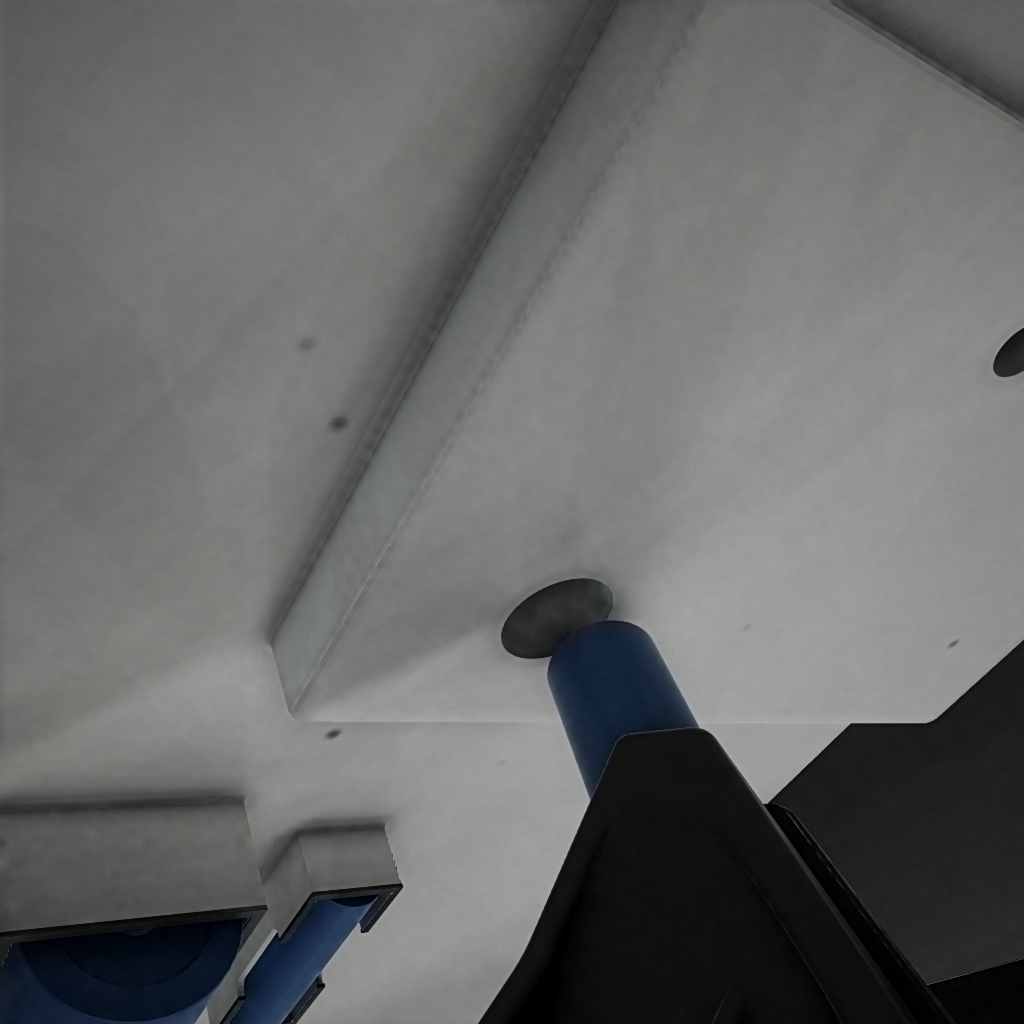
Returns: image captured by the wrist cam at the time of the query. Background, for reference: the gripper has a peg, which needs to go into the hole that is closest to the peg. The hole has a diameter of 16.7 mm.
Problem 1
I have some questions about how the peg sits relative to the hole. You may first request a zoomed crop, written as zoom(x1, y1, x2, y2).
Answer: zoom(460, 530, 770, 840)
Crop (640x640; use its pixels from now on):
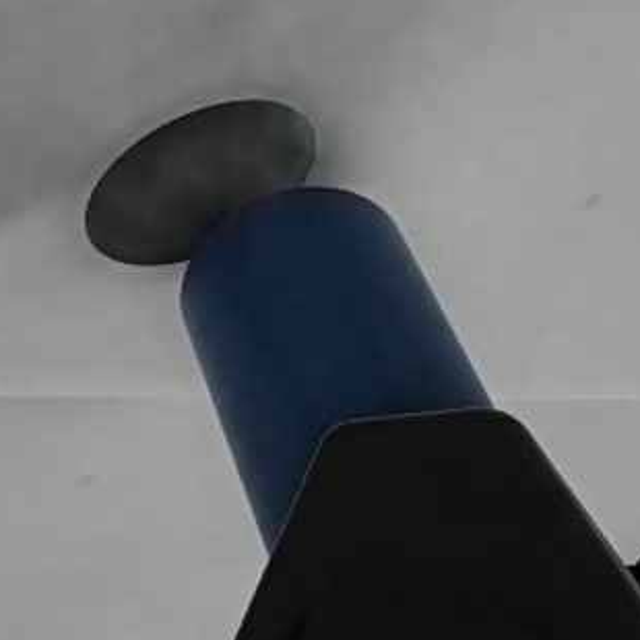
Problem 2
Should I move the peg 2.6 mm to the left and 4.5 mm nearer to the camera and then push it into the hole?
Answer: Not yet. Swing the peg's rear end 2.6° to the right and 19.6° further from the camera, pivoting on its leading end. Then make that move, and push it straight in.
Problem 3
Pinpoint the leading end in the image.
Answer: [293, 280]
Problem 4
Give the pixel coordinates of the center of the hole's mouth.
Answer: [202, 186]
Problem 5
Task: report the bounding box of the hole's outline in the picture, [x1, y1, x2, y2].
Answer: [88, 101, 313, 265]
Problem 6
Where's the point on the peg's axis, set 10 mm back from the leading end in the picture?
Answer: [334, 375]
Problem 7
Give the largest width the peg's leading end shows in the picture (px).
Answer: 235 px
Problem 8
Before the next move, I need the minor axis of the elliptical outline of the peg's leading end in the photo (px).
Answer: 181 px
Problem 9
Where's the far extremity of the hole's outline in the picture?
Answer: [232, 244]
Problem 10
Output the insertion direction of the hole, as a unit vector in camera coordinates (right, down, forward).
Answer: [-0.35, -0.69, 0.63]
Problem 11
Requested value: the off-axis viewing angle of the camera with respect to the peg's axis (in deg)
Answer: 40.7°
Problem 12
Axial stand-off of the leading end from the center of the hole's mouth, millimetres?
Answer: 7.0 mm
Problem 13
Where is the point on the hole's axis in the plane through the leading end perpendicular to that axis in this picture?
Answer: [242, 267]
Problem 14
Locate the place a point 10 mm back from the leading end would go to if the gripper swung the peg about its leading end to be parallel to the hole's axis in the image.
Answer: [355, 400]
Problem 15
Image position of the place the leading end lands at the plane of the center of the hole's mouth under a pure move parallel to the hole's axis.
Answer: [252, 201]
